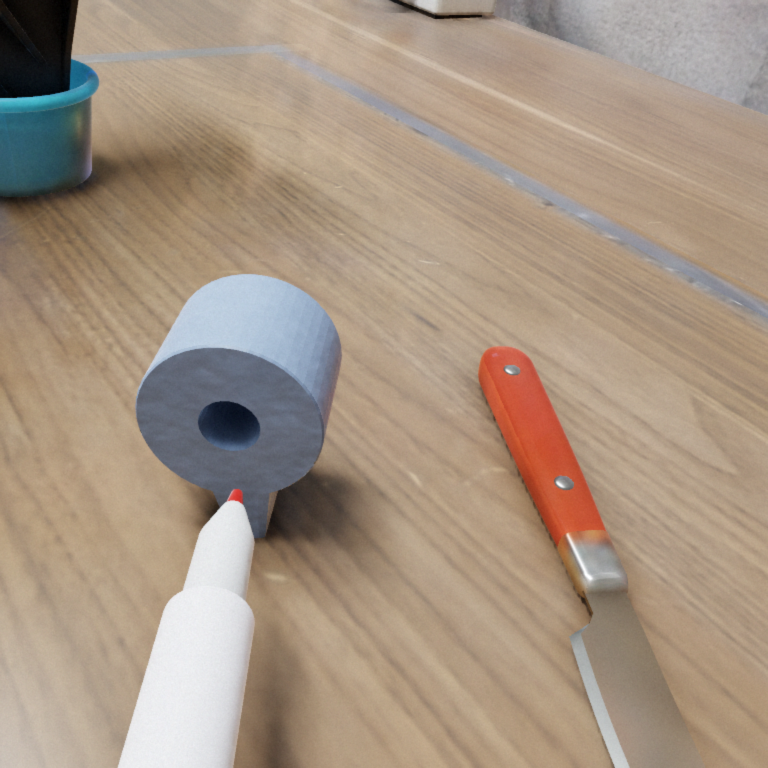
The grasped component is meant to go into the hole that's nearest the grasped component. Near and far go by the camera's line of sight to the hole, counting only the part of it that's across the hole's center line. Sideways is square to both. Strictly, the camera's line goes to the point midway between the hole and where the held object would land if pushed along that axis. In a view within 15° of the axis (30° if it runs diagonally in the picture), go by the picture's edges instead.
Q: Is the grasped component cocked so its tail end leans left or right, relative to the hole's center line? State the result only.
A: right
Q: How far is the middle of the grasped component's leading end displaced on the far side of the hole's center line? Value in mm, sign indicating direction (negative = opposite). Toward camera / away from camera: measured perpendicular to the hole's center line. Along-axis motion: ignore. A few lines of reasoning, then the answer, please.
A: Leading end at (237, 490), hole at (229, 426)
Gap along the axis ≈ 17.3 mm
Pushed straight in, it lands at (254, 440)
Its miss has a component of 4.7 px away from the camera
Scale that way ≈ 3.26 px/mm
Offset = 4.7 / 3.26 = 1.4 mm
=> 1.4
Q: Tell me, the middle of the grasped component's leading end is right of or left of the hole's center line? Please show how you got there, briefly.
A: Leading end at (237, 490), hole at (229, 426)
Gap along the axis ≈ 17.3 mm
Pushed straight in, it lands at (254, 440)
Its miss has a component of 28.6 px right
Scale that way ≈ 4.35 px/mm
Offset = 28.6 / 4.35 = 6.6 mm
=> right
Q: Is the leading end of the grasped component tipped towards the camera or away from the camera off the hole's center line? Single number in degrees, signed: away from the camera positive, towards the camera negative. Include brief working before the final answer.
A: If it were straight, the grasped component would be seen about 45° from end-on
It's seen about 36° from end-on
Its tail end leans 45 - 36 = 9° towards the camera, so its leading end points away from the camera
=> 9
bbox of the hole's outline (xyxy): [197, 401, 260, 450]
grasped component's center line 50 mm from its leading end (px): (197, 671)
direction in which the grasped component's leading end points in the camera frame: [-0.03, -0.47, 0.88]
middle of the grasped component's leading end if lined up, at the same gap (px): (210, 476)
